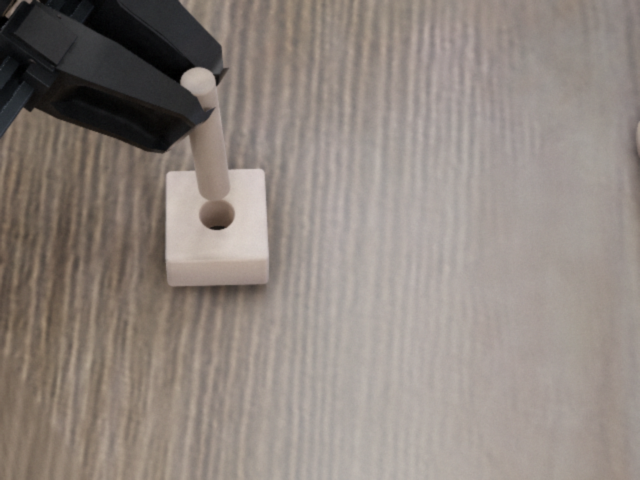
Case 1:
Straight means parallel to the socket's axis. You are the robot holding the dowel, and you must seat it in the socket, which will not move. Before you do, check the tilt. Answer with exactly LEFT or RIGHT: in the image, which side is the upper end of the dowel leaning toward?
LEFT
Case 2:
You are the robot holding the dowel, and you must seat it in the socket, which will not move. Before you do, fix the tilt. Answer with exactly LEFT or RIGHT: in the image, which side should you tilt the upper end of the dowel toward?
RIGHT
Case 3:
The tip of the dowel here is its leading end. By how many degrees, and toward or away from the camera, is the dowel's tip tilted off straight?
2 degrees, toward the camera.
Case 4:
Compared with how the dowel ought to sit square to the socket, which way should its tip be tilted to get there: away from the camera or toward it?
Away from the camera
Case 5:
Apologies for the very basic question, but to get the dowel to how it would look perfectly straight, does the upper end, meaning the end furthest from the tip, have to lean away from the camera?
No
